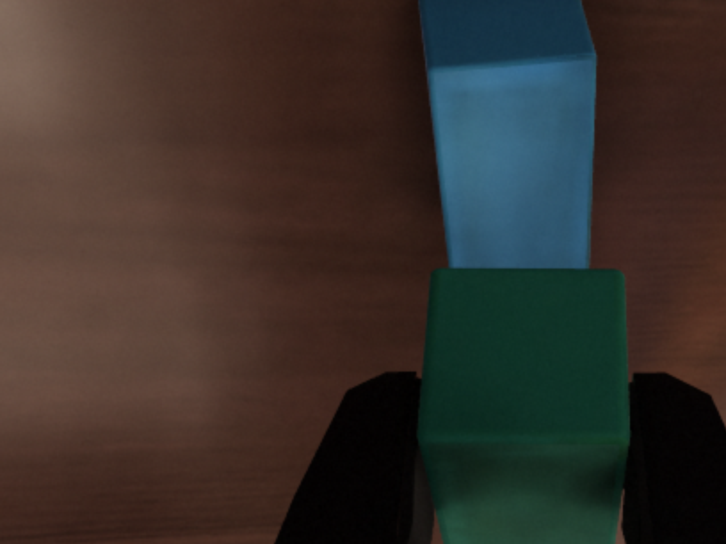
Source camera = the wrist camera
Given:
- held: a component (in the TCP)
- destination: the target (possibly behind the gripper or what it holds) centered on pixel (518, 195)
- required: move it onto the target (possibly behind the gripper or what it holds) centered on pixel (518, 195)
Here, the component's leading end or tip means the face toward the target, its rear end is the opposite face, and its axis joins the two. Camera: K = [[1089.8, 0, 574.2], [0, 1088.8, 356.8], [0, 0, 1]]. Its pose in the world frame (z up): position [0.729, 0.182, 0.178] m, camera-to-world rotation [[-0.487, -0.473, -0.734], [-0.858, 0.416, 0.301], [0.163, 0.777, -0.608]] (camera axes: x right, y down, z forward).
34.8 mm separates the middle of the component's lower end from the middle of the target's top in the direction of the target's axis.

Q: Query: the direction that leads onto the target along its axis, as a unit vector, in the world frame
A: [0.00, 0.00, -1.00]
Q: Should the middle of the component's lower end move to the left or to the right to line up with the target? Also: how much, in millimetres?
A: right, 3.3 mm
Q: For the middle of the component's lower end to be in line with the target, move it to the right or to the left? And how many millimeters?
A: right, 3.3 mm
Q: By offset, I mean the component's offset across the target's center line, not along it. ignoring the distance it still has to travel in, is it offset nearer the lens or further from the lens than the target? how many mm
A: further from the lens, 6.8 mm
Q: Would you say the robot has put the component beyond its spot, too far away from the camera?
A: Yes
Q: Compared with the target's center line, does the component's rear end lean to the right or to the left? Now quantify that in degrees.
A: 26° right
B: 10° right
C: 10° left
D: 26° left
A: C
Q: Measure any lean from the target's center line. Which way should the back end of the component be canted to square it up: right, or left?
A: It should be canted right.
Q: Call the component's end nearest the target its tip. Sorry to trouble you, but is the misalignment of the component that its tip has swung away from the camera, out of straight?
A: No
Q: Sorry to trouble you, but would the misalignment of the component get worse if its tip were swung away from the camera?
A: No
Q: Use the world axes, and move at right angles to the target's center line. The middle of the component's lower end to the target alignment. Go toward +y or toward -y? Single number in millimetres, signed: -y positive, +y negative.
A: 5.9
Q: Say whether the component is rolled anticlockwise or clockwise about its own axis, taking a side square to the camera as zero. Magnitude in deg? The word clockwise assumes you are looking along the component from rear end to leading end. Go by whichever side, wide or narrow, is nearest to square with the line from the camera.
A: anticlockwise, 1°
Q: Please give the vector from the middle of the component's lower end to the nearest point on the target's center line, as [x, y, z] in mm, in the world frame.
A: [4.8, -5.9, 0.0]
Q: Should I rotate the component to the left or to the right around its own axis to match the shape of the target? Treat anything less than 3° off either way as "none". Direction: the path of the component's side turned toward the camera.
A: none
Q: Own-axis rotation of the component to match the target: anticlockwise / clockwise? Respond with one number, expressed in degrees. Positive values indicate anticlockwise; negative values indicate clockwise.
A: 0
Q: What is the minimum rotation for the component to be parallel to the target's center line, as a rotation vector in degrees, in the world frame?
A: [12, 2, 0]
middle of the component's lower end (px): (530, 366)
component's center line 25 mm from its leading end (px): (528, 501)
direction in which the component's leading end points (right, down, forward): [-0.01, -0.86, 0.50]
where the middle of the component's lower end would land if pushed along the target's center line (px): (505, 224)
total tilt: 12°
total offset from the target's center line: 7.6 mm
